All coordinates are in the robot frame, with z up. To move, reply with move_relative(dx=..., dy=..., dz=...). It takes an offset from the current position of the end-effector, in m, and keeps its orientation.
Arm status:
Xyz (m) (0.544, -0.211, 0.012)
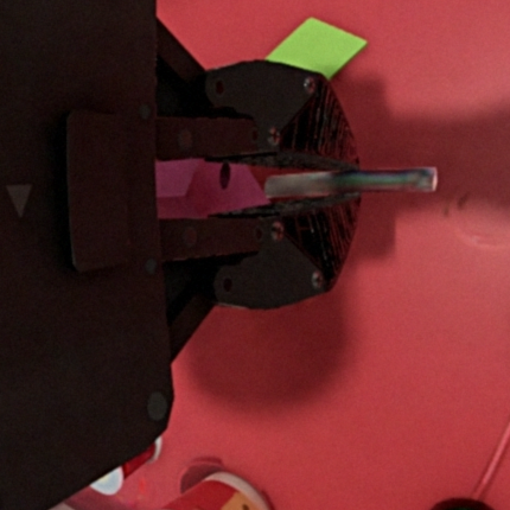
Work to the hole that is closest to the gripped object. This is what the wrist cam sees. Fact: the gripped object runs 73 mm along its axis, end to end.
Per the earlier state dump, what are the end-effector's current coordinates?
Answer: (0.544, -0.211, 0.012)

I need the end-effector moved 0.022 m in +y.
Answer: move_relative(dx=0.000, dy=0.022, dz=0.000)
